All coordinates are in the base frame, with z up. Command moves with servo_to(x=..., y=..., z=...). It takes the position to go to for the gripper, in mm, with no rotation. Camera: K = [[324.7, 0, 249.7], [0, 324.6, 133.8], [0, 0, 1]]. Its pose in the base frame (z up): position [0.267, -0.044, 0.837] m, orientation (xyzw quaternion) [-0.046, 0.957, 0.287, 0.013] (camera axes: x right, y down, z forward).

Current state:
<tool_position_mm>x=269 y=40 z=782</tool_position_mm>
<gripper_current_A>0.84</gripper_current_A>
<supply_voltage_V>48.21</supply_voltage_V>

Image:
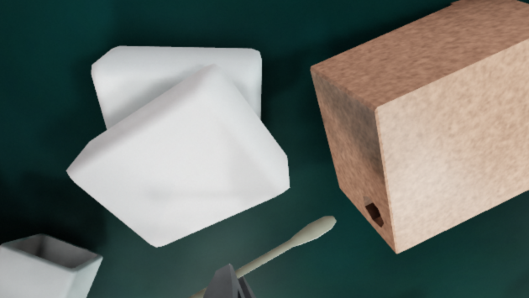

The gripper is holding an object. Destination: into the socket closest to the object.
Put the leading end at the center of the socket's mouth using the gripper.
servo_to(x=257, y=39, z=779)
